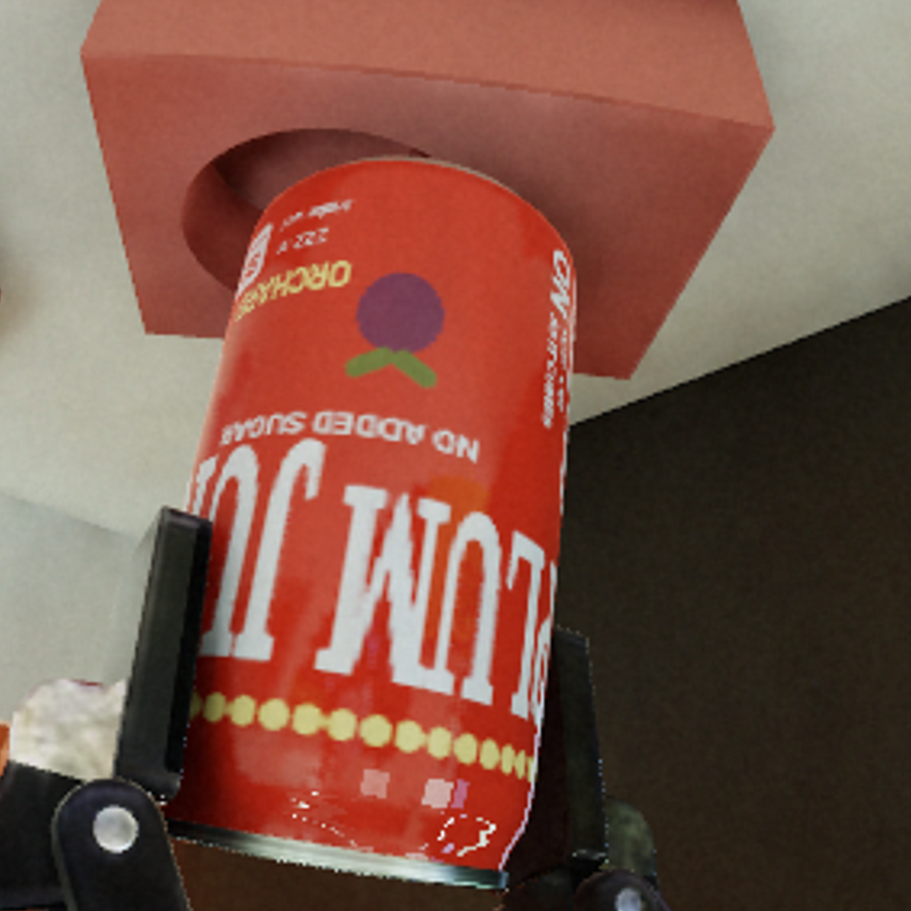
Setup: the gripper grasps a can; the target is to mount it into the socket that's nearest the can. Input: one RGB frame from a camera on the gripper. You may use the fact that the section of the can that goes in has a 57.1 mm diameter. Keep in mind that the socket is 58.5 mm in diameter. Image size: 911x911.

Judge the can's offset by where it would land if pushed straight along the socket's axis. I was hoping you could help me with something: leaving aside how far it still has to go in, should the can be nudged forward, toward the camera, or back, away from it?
back
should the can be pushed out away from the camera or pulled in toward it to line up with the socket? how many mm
pushed out away from the camera, 8.5 mm
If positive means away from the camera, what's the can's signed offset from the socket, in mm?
-8.5 mm
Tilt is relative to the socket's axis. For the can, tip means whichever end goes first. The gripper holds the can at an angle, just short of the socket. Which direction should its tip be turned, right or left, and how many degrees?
Left, 5 degrees
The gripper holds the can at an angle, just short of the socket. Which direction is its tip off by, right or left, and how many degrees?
Right, 5 degrees
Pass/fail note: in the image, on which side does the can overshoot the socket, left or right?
Right
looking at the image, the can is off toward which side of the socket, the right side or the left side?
the right side
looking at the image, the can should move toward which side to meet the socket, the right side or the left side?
the left side
